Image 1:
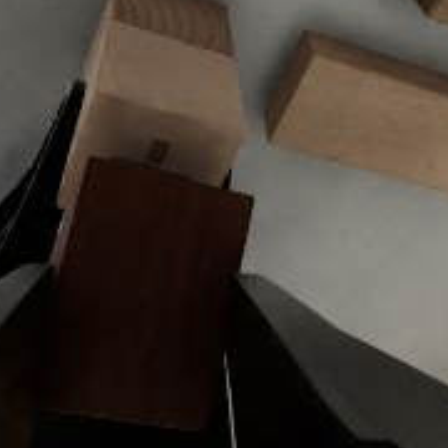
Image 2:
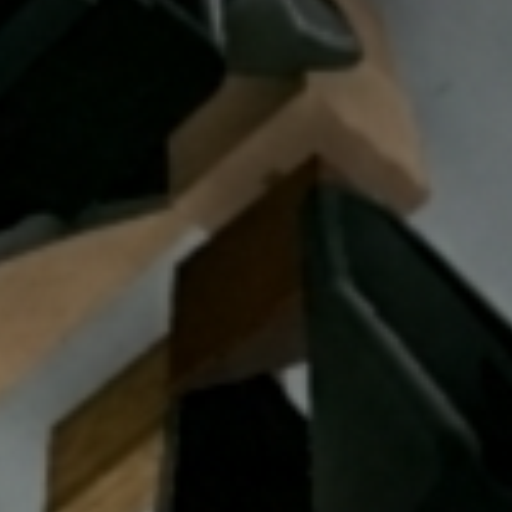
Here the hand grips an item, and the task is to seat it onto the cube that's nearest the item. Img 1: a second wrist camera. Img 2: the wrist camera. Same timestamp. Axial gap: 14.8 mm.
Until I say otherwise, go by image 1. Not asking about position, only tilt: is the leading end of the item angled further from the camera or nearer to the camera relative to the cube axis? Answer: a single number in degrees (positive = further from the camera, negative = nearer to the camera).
-2.7
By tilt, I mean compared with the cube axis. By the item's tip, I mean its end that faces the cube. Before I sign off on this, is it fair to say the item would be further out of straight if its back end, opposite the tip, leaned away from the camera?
Yes
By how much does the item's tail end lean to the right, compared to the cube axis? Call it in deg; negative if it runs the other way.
1.3
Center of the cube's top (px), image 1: (148, 173)
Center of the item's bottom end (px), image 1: (148, 229)
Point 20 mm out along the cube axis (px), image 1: (145, 248)
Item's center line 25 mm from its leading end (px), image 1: (147, 356)
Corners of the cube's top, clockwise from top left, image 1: (94, 90), (249, 135), (194, 243), (53, 208)
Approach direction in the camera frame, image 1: [-0.04, -0.55, 0.84]
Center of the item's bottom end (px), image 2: (307, 261)
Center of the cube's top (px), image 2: (303, 203)
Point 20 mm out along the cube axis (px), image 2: (315, 283)
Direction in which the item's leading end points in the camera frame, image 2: [-0.05, -0.61, 0.79]
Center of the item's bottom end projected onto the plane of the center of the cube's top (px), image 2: (299, 203)
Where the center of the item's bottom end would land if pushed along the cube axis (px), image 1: (150, 176)
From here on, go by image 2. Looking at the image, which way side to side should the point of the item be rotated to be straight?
Left
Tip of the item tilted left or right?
Right
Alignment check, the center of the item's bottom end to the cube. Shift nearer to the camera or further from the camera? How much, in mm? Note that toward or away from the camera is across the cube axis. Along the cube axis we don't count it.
Further, 0.2 mm
